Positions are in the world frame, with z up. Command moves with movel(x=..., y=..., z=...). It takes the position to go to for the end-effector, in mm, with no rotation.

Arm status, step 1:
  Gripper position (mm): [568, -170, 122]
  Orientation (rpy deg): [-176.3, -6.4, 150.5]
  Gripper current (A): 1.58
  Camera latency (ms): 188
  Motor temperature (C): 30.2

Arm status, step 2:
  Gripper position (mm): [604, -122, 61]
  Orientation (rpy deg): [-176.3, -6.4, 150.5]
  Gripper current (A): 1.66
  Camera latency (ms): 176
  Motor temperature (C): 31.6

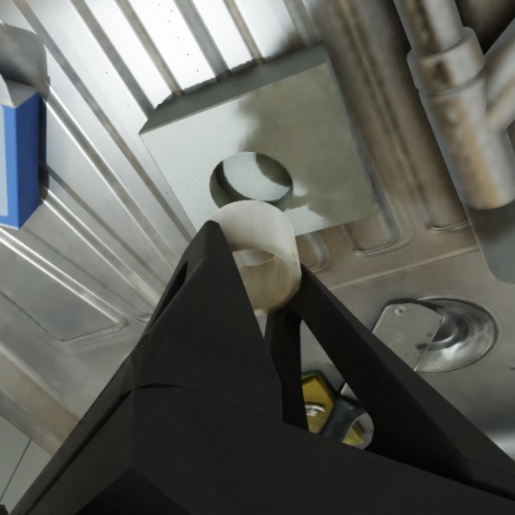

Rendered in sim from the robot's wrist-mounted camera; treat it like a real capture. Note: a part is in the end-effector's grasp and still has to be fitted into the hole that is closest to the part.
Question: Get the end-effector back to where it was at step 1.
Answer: movel(x=568, y=-170, z=122)
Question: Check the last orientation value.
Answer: [-176.3, -6.4, 150.5]
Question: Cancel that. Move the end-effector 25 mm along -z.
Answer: movel(x=604, y=-122, z=36)
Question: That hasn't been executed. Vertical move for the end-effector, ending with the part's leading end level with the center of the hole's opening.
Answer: movel(x=604, y=-122, z=33)
